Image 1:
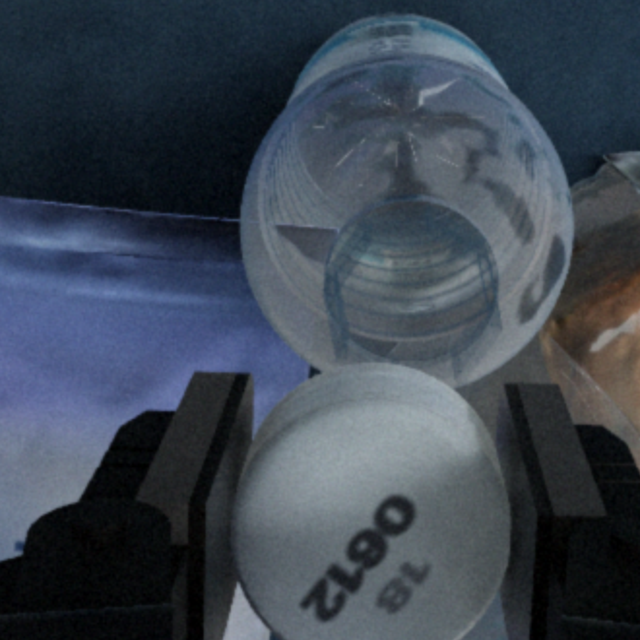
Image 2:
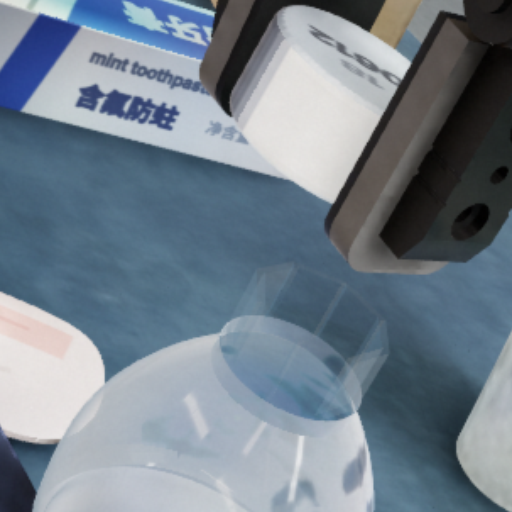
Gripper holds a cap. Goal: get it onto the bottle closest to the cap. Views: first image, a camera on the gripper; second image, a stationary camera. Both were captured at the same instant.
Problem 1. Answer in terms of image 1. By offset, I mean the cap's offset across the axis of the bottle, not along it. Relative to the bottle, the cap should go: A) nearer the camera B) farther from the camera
A

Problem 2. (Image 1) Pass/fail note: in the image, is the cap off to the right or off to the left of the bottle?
Off to the left

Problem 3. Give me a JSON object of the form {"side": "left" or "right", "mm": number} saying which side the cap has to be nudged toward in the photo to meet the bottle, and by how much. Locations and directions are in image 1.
{"side": "right", "mm": 5.8}

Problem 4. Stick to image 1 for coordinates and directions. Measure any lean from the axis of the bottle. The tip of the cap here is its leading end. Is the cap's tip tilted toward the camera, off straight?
No.

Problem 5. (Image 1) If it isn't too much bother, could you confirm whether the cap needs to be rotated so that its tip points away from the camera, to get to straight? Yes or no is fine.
No
